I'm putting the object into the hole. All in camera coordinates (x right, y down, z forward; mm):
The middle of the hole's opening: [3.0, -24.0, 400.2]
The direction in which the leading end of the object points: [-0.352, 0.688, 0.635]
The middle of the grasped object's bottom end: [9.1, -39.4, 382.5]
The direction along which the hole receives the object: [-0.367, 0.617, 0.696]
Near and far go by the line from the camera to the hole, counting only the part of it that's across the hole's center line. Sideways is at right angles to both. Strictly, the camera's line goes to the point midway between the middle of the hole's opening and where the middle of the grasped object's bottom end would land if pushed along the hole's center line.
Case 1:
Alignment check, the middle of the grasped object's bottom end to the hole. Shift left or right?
Right

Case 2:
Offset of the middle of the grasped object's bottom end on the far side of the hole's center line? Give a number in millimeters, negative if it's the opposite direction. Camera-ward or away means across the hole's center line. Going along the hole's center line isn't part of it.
-1.3

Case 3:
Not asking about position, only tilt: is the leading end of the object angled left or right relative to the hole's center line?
Right

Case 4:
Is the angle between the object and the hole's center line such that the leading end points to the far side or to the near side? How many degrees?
Near side, 4.7°
